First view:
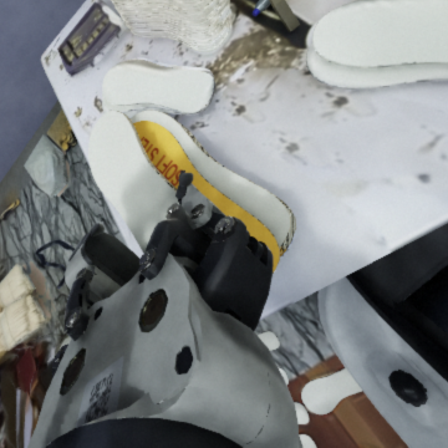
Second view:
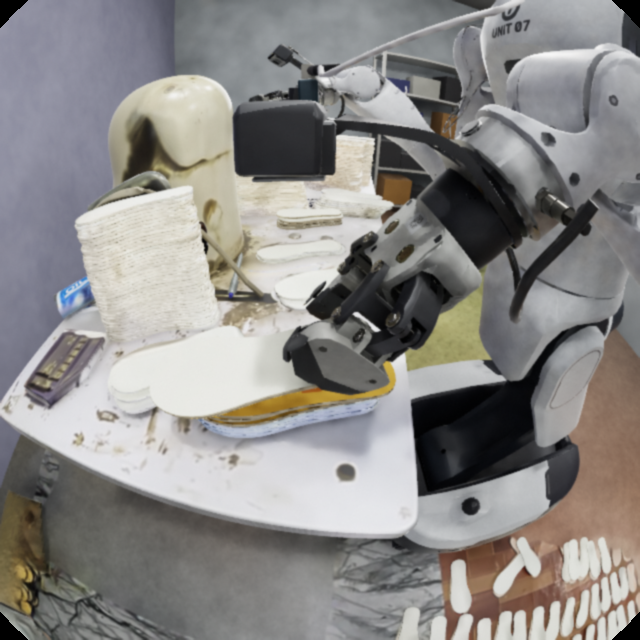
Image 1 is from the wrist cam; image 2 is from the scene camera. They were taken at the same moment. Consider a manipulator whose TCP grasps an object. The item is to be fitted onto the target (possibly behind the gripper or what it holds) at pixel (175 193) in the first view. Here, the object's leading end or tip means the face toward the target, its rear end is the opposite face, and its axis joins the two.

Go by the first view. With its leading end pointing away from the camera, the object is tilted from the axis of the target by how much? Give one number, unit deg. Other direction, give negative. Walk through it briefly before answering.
If it were straight, the object would be seen about 35° from end-on
It's seen about 51° from end-on
Its rear end leans 51 - 35 = 16° away from the camera, so its leading end points toward the camera
Answer: -16
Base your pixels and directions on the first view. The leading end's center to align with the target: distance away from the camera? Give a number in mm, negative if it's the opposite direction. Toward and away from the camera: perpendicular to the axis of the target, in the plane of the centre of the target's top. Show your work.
The first view: leading end at (130, 181), target at (175, 193)
The second view: leading end at (251, 371), target at (288, 381)
Let g be the gap along the axis, d the offset away from the first view's camera, and s the offset downward in the first view
s ≈ -4.0 mm
In the first view it looks 41.1 mm out along the axis: 0.41 g + 0.91 d + 0.02 s = 41.1
In the second view it looks 10.0 mm out along the axis: 0.62 g - 0.41 d - 0.67 s = 10.0
Solving: g = 32.2 mm, d = 30.8 mm
Answer: -30.8
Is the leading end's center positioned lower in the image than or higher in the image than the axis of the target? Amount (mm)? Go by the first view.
4.0 mm higher
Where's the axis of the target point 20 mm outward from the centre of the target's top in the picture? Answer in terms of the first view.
(165, 191)
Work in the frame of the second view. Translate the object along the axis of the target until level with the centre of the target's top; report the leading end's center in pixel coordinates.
(257, 395)
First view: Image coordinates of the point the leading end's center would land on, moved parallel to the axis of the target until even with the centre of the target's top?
(148, 184)
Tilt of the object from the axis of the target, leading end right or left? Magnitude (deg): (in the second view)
14° right
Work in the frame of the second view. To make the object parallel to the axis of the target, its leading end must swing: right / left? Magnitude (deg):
14° left
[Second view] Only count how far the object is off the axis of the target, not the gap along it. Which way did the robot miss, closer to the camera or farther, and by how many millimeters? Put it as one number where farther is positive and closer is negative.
-10.1 mm
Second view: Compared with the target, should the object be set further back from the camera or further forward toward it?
Further back
